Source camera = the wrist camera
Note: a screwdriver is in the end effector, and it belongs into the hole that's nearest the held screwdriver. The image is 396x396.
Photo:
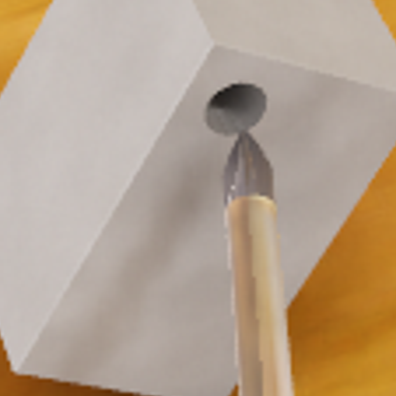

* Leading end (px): [243, 131]
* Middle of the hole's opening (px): [235, 109]
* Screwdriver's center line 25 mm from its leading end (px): [261, 338]
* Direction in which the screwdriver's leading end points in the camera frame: [-0.07, -0.80, 0.59]
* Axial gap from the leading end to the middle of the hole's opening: 3.3 mm
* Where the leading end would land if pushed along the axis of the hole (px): [233, 111]
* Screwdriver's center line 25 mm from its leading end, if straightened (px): [327, 301]

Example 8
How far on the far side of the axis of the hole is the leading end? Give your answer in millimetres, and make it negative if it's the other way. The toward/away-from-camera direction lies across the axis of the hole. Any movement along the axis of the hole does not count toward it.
0.1

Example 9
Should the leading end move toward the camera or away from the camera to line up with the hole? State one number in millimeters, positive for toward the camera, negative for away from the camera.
0.1

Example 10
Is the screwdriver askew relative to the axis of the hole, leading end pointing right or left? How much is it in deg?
Right, 16.3°

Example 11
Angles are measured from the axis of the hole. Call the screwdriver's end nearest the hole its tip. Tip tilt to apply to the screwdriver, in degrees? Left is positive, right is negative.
+16.3°

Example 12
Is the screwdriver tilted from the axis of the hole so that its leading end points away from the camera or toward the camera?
Toward

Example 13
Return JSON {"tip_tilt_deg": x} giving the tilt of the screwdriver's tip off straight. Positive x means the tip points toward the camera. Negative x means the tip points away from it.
{"tip_tilt_deg": 4.4}
